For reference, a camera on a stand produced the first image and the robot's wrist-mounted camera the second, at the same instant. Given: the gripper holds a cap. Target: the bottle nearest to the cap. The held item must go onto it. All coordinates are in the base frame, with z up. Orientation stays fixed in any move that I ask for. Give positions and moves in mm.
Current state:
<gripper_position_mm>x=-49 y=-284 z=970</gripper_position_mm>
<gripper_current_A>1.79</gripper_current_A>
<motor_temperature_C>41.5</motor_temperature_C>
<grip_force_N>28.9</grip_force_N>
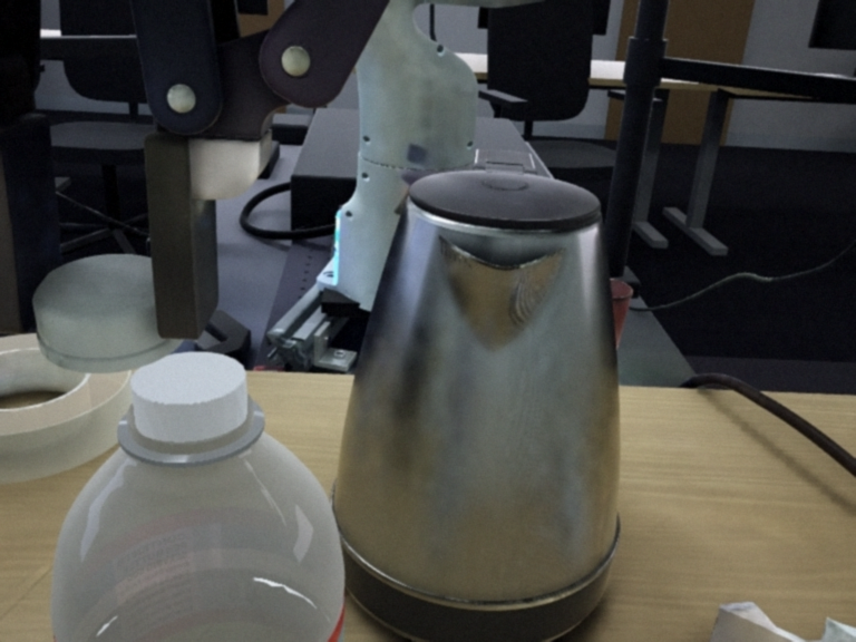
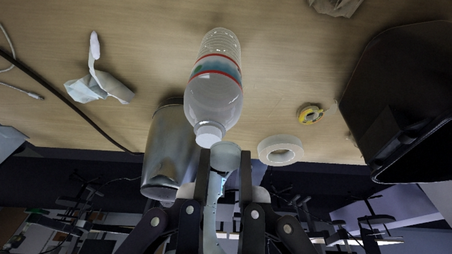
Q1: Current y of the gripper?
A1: -284
